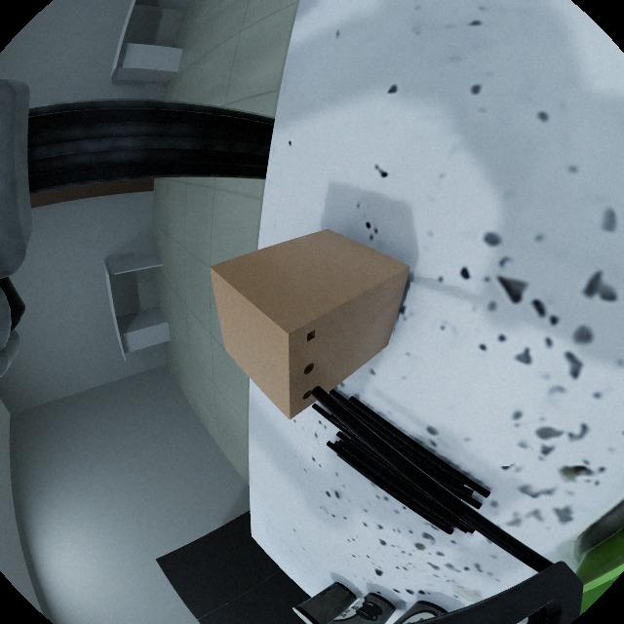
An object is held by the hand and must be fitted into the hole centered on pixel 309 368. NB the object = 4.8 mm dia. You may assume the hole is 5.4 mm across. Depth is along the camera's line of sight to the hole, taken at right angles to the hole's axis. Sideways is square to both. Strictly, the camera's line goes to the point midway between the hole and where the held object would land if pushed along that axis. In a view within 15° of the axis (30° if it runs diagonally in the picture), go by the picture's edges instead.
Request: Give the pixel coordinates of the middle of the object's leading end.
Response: (315, 390)
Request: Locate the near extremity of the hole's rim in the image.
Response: (306, 366)
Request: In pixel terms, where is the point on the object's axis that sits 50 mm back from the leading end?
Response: (414, 474)
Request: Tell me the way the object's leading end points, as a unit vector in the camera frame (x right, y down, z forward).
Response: [-0.62, -0.40, 0.68]
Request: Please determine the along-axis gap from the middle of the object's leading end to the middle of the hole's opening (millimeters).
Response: 6.3 mm
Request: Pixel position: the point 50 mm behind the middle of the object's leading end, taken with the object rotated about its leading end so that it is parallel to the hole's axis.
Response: (415, 473)
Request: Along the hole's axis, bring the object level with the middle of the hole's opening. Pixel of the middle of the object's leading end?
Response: (305, 381)
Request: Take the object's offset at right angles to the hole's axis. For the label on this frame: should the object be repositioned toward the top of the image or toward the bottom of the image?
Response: Top
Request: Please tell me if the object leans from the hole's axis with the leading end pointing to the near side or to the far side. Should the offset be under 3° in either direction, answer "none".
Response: Far side
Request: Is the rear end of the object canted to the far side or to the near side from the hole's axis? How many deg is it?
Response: Near side, 9°
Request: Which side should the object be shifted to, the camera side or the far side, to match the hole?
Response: The camera side, 4.9 mm.
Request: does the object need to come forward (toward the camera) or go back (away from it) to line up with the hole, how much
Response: forward, 4.9 mm
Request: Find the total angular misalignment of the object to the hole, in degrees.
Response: 9°
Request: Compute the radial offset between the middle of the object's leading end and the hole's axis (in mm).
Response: 6.9 mm
